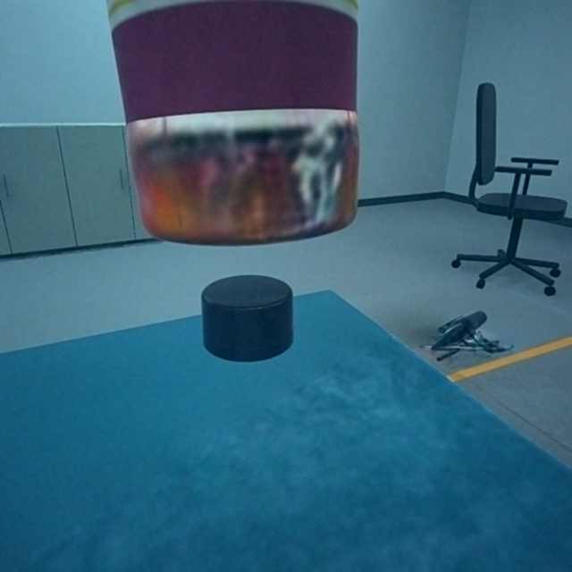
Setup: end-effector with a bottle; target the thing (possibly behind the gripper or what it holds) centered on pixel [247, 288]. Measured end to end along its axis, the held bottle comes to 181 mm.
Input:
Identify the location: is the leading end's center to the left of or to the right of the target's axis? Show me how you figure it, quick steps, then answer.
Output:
Leading end at (252, 230), target at (247, 288)
Gap along the axis ≈ 20.7 mm
Pushed straight on, it lands at (253, 292)
Its miss has a component of 6.2 px right
Scale that way ≈ 3.08 px/mm
Offset = 6.2 / 3.08 = 2.0 mm
=> Right
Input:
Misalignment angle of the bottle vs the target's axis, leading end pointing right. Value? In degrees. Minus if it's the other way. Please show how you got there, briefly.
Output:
Leading end at (252, 230)
50 mm back along its center line: (239, 48)
If it were straight, that would be at (249, 44)
The difference has a component of 10.3 px left
At about 3.75 px/mm, that's 10.3 / 3.75 = 2.7 mm
Its top leans asin(2.7 / 50) = 3° that way, so its leading end points right
=> 3
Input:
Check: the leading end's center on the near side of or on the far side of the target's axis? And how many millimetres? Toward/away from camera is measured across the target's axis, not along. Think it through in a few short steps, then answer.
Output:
Leading end at (252, 230), target at (247, 288)
Gap along the axis ≈ 20.7 mm
Pushed straight on, it lands at (253, 292)
Its miss has a component of 4.2 px to the near side
Scale that way ≈ 1.17 px/mm
Offset = 4.2 / 1.17 = 3.6 mm
=> Near side, 3.6 mm
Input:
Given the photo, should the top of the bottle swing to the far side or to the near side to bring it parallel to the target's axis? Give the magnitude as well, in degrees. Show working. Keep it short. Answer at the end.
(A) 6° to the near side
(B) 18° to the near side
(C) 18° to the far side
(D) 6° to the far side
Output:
If it were straight, the bottle would be seen about 75° from end-on
It's seen about 81° from end-on
Its top leans 81 - 75 = 6° to the far side, so its leading end points to the near side
=> A
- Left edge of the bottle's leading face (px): (154, 236)
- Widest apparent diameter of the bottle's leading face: 197 px
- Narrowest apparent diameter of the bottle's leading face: 33 px
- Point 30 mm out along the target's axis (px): (245, 197)
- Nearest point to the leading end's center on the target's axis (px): (246, 227)
